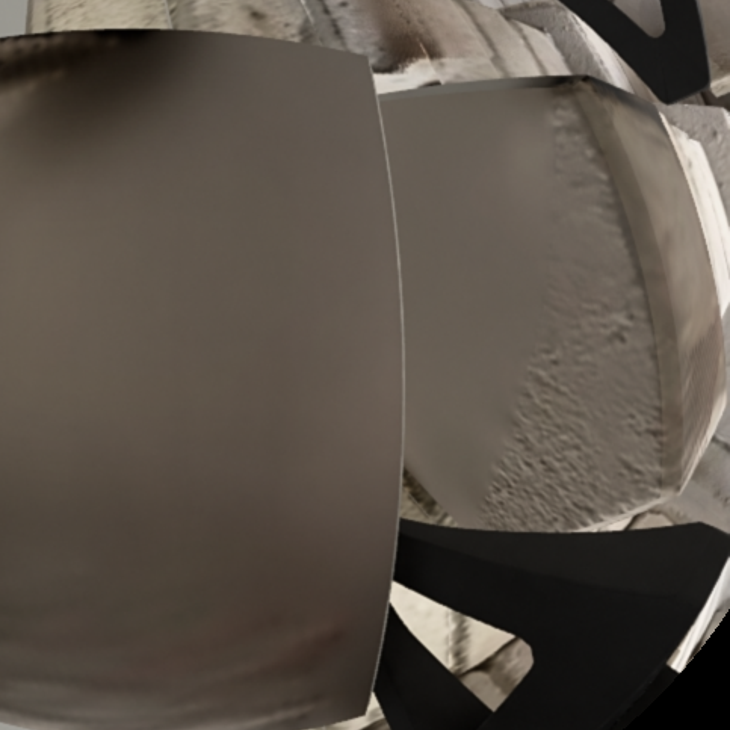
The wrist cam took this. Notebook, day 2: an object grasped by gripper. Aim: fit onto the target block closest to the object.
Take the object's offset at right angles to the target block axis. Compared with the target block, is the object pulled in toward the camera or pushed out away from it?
Pushed out

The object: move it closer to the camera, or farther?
Closer

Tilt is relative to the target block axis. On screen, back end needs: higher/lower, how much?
Lower, 13°

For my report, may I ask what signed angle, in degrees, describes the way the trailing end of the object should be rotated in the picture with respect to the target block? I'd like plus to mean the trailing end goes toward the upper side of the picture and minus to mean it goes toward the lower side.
-13°
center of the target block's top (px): (435, 335)
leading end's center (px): (261, 380)
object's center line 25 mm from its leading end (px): (192, 380)
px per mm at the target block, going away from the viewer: 1.4
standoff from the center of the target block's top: 73 mm
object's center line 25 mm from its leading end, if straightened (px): (194, 396)
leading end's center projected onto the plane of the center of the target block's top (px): (422, 333)
